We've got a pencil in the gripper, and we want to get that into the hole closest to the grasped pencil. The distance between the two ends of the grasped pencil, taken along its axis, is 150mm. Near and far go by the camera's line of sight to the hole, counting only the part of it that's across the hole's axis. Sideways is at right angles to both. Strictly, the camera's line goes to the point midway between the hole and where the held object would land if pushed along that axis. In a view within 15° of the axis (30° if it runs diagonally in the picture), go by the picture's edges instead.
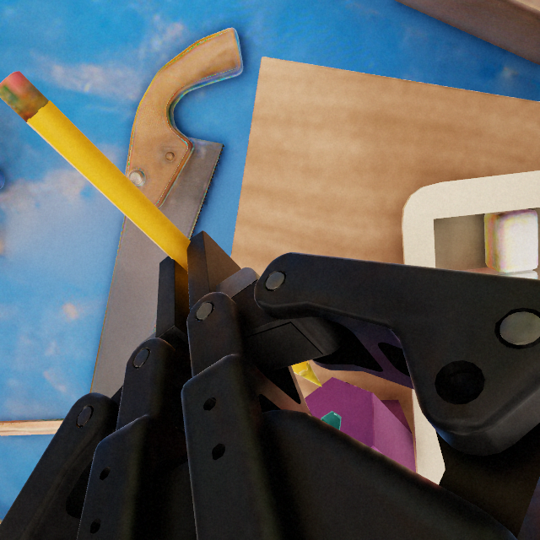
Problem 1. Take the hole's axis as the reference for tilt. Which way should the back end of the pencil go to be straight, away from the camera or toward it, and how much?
Toward the camera, 2 degrees.
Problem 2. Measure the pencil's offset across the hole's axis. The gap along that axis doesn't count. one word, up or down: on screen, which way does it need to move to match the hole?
down
